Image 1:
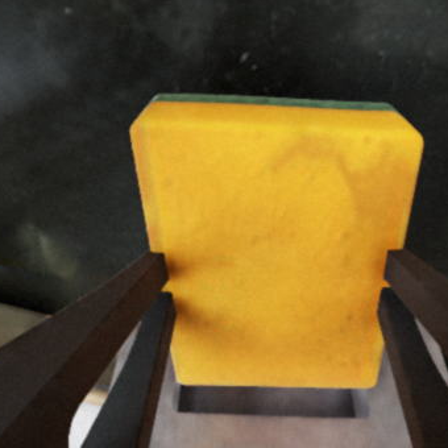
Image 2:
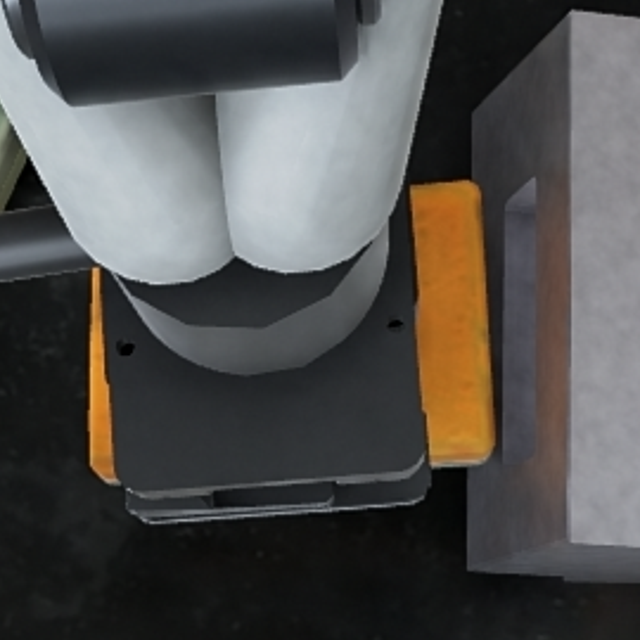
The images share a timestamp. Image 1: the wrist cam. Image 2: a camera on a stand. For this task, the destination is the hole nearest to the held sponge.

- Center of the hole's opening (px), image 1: (270, 376)
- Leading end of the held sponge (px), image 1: (274, 358)
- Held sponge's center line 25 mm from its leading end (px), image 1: (275, 315)
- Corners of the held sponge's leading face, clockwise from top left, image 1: (189, 330), (359, 332), (374, 390), (177, 387)
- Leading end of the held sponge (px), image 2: (486, 322)
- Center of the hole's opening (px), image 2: (519, 324)
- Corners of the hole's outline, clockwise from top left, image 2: (504, 201), (536, 174), (535, 457), (502, 471)
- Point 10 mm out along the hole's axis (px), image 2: (482, 321)
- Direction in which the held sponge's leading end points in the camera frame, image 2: [1.00, -0.05, -0.07]
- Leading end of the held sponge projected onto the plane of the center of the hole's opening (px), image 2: (513, 324)
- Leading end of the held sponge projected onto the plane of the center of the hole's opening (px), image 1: (272, 364)
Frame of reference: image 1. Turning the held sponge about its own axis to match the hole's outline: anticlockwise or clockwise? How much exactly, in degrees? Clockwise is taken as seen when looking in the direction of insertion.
0.6° anticlockwise
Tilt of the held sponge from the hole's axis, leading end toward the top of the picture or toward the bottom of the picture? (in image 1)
Down
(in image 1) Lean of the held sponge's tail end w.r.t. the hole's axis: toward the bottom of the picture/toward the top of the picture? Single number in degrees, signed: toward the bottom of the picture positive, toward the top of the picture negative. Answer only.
-16.0
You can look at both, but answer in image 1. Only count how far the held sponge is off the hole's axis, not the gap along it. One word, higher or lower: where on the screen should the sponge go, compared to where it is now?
lower
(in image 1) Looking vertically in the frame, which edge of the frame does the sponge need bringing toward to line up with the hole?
The bottom edge
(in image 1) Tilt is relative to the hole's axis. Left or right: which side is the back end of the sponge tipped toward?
Left
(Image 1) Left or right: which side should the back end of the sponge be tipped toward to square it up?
Right
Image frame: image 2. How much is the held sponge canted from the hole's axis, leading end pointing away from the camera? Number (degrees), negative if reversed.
-14.5
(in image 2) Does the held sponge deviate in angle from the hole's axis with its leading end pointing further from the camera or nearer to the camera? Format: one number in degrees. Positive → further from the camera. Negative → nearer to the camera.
-14.5
